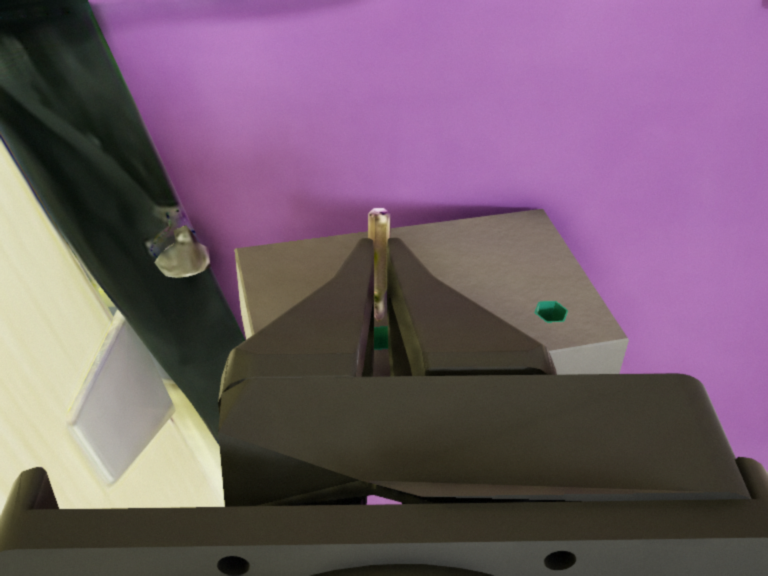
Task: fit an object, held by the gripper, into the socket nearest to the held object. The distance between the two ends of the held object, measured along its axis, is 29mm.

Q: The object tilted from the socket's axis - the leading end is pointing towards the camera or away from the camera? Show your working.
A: Leading end at (379, 320)
20 mm back along its center line: (379, 248)
If it were straight, that would be at (381, 254)
The difference has a component of 7.1 px away from the camera
At about 2.74 px/mm, that's 7.1 / 2.74 = 2.6 mm
Its back end leans asin(2.6 / 20) = 7° that way, so its leading end points towards the camera
Answer: towards
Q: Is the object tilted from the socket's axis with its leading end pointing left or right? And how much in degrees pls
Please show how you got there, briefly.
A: Leading end at (379, 320)
20 mm back along its center line: (379, 248)
If it were straight, that would be at (381, 254)
The difference has a component of 2.1 px left
At about 4.42 px/mm, that's 2.1 / 4.42 = 0.5 mm
Its back end leans asin(0.5 / 20) = 1° that way, so its leading end points right
Answer: 1 degree right
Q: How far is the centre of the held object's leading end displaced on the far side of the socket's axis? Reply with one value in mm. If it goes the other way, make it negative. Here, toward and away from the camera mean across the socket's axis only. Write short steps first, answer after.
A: Leading end at (379, 320), socket at (380, 337)
Gap along the axis ≈ 3.9 mm
Pushed straight in, it lands at (378, 331)
Its miss has a component of 5.8 px away from the camera
Scale that way ≈ 2.86 px/mm
Offset = 5.8 / 2.86 = 2.0 mm
Answer: +2.0
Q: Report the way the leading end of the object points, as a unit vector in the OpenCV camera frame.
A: [-0.01, 0.84, 0.55]
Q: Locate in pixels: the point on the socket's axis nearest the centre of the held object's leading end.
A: (381, 326)
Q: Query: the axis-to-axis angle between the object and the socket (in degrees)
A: 8
